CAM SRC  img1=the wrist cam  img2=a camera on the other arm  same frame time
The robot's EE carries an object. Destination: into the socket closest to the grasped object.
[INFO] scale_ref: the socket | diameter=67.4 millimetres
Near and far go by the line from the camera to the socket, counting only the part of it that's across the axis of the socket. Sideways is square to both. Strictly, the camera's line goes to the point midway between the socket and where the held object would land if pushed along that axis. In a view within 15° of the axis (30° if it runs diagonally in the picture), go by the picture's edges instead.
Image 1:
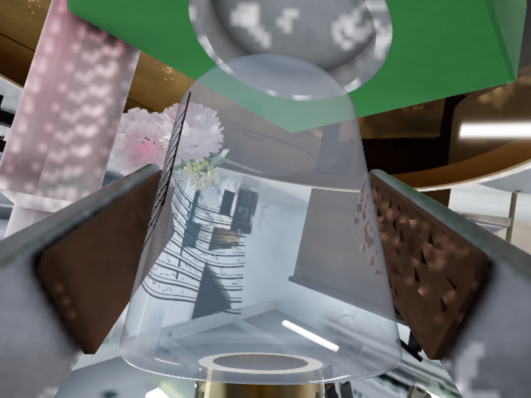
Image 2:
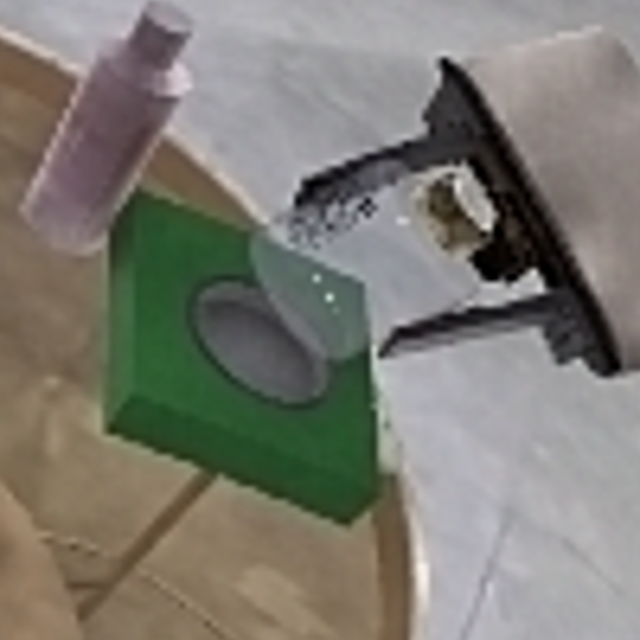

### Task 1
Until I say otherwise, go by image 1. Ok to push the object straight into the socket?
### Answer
No. Tilt the object's rear end 9 degrees left and 22 degrees away from the camera, pivoting on its leading end. Shift the object 0.6 mm towards the camera. Then push it straight in.

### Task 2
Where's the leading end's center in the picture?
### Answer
(266, 132)

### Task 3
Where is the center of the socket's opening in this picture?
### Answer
(285, 48)

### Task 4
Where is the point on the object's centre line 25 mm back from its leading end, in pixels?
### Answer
(265, 187)

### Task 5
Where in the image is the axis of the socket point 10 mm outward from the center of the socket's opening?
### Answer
(280, 71)

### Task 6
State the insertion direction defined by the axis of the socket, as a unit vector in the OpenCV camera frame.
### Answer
[0.22, -0.97, 0.09]

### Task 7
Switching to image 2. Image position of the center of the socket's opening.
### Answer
(263, 340)

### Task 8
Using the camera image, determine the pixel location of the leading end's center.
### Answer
(297, 296)

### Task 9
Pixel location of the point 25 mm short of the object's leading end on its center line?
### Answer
(341, 273)

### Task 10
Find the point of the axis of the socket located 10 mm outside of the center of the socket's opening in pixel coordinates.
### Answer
(273, 328)

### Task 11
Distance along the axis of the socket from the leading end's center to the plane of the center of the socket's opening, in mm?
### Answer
35.4 mm

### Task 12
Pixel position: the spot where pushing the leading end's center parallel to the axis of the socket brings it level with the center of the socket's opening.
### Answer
(262, 341)

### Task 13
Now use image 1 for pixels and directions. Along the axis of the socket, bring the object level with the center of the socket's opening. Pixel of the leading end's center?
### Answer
(285, 50)
